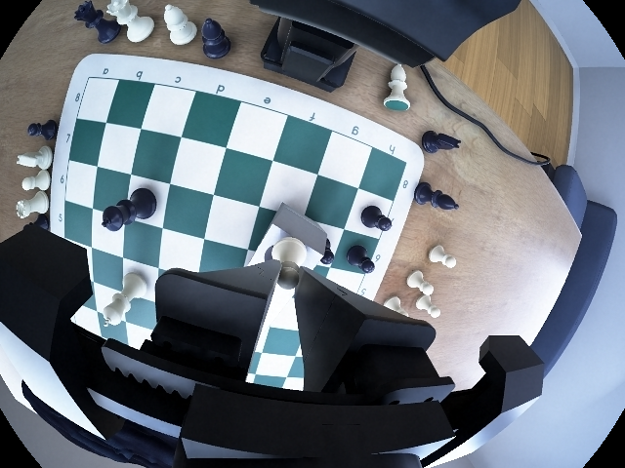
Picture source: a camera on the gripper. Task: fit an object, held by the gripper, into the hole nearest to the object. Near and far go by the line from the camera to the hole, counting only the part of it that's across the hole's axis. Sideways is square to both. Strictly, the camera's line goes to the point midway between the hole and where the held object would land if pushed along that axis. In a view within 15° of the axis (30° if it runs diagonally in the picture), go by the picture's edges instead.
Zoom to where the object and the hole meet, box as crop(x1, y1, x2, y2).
crop(240, 210, 340, 310)
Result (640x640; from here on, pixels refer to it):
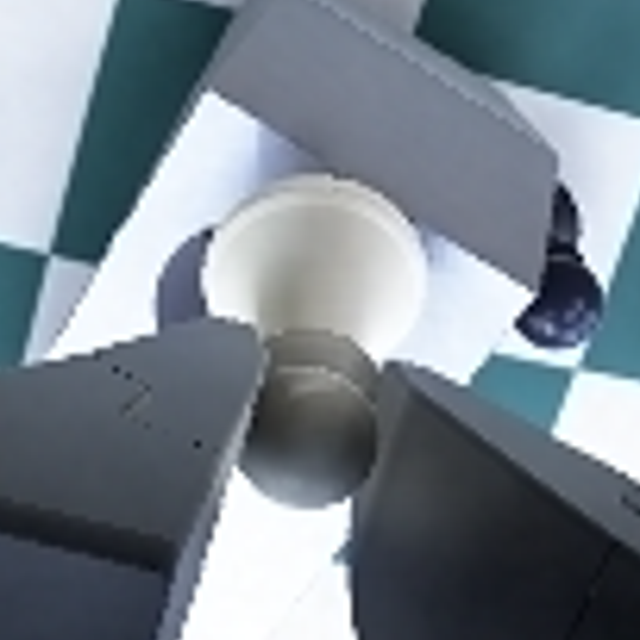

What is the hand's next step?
Tilt the object's tail end 11° left, pivoting on its leading end. Shift the object 2 mm left and 10 mm away from the camera. Then push it straight in.

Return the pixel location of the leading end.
(315, 266)

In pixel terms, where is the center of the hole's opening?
(263, 322)

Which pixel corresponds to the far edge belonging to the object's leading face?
(274, 348)

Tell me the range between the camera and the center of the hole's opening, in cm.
15.6 cm

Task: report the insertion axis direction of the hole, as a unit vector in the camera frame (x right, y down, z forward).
[0.11, -0.36, 0.93]

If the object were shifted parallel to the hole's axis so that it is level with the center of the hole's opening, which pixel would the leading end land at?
(321, 252)

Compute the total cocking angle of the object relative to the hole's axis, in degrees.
11°
